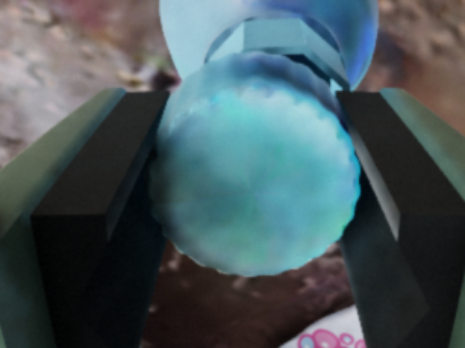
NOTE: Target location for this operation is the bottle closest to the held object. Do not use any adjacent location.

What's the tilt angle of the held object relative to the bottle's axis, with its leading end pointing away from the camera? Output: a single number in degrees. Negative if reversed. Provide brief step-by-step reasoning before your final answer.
Leading end at (253, 139)
10 mm back along its center line: (253, 164)
If it were straight, that would be at (253, 169)
The difference has a component of 5.1 px closer to the camera
At about 5.52 px/mm, that's 5.1 / 5.52 = 0.9 mm
Its rear end leans asin(0.9 / 10) = 5° that way, so its leading end points farther from the camera
=> 5
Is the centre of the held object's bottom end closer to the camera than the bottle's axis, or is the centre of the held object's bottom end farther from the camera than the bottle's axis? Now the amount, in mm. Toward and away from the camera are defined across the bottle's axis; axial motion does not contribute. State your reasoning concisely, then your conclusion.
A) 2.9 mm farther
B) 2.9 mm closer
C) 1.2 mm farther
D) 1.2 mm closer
Leading end at (253, 139), bottle at (278, 114)
Gap along the axis ≈ 3.5 mm
Pushed straight on, it lands at (253, 130)
Its miss has a component of 14.6 px farther from the camera
Scale that way ≈ 5.12 px/mm
Offset = 14.6 / 5.12 = 2.9 mm
=> A
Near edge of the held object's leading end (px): (247, 49)
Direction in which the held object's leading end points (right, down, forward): [0.00, -0.59, 0.81]
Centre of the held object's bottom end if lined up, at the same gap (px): (279, 123)
